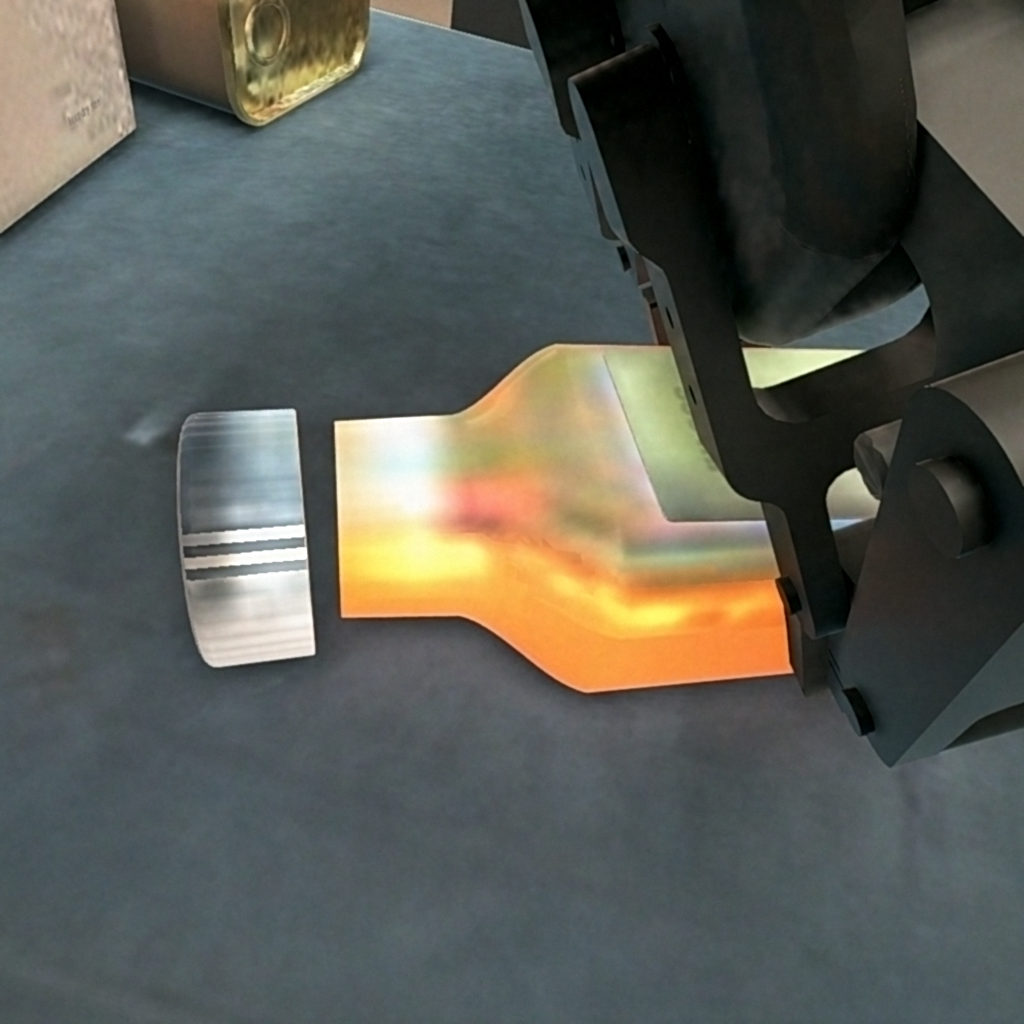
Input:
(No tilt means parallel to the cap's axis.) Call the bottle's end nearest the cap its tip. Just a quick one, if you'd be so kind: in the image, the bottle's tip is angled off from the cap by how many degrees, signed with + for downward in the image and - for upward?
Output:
-3°

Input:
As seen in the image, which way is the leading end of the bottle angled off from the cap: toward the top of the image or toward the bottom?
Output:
top

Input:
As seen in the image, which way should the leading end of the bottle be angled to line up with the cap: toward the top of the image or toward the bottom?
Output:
bottom

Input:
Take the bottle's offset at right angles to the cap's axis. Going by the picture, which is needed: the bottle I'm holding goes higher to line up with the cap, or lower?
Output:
lower

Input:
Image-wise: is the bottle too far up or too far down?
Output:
Too far up

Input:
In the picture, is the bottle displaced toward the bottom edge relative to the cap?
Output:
No

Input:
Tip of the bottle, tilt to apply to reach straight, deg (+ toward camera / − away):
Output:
2°

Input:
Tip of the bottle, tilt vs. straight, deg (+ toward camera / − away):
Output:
-2°
